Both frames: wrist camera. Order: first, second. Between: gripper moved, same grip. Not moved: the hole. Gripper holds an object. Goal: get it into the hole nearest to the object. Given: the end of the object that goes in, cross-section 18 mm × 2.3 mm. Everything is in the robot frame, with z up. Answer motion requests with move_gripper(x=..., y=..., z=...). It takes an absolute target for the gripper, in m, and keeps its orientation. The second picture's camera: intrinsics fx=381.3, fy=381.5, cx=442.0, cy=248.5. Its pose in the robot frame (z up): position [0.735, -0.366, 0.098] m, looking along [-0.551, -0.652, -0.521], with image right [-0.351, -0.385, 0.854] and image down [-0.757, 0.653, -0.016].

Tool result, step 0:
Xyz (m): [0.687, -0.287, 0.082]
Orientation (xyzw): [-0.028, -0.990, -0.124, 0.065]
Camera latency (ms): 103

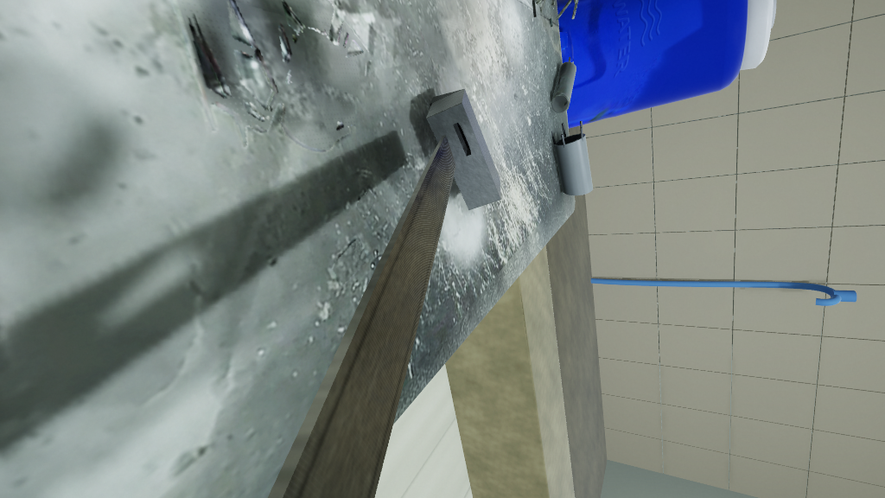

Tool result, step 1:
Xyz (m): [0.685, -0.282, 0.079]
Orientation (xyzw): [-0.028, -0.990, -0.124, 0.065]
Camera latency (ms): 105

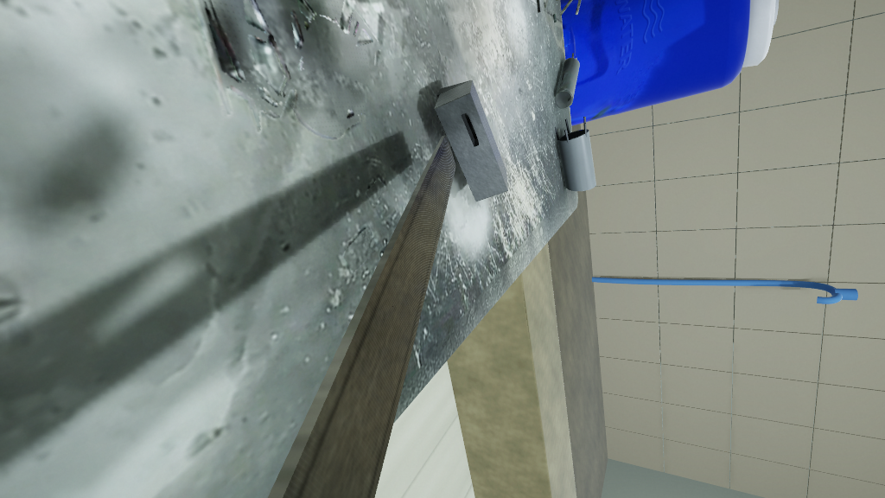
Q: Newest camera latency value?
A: 105 ms
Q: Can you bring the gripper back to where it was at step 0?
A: move_gripper(x=0.687, y=-0.287, z=0.082)
